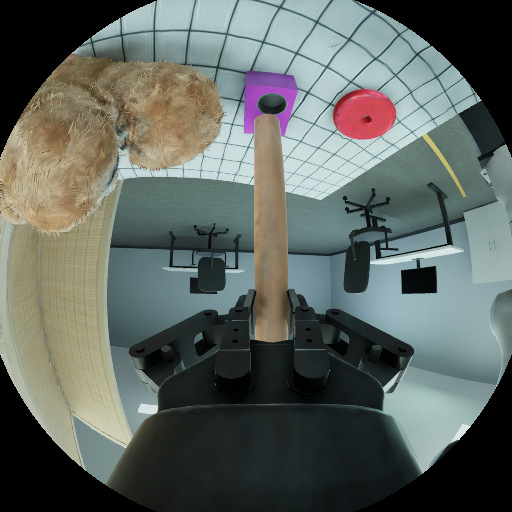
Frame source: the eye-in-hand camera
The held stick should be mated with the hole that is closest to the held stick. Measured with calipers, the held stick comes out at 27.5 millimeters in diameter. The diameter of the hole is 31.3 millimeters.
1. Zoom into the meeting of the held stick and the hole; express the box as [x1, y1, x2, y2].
[210, 70, 340, 200]
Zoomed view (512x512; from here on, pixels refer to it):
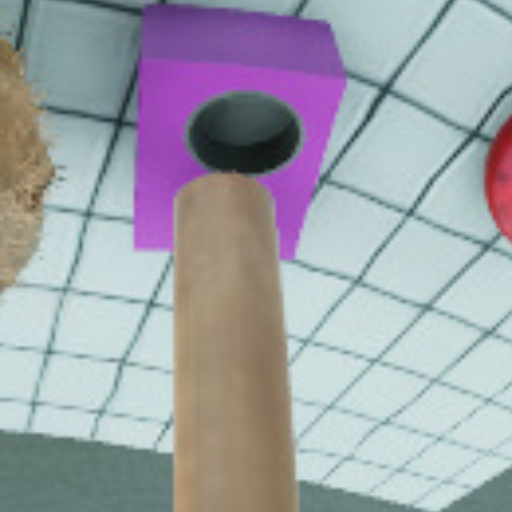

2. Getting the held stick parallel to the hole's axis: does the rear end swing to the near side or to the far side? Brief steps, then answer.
If it were straight, the held stick would be seen about 41° from end-on
It's seen about 45° from end-on
Its rear end leans 45 - 41 = 4° to the far side, so its leading end points to the near side
Answer: near side

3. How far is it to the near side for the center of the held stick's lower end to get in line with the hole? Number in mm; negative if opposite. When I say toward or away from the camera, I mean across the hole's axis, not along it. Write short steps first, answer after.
Leading end at (223, 204), hole at (244, 136)
Gap along the axis ≈ 23.6 mm
Pushed straight in, it lands at (221, 155)
Its miss has a component of 18.5 px to the far side
Scale that way ≈ 2.53 px/mm
Offset = 18.5 / 2.53 = 7.3 mm
Answer: 7.3

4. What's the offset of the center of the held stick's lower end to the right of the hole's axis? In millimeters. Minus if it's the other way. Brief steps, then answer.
Leading end at (223, 204), hole at (244, 136)
Gap along the axis ≈ 23.6 mm
Pushed straight in, it lands at (221, 155)
Its miss has a component of 25.2 px left
Scale that way ≈ 3.5 px/mm
Offset = 25.2 / 3.5 = 7.2 mm
Answer: -7.2
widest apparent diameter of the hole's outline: 111 px
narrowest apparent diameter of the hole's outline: 80 px
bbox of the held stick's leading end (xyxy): [173, 170, 273, 236]
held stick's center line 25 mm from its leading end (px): (227, 268)
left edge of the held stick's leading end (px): (173, 207)
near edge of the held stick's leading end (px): (220, 169)
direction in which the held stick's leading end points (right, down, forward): [-0.01, -1.00, 0.08]
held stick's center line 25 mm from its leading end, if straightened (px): (226, 265)
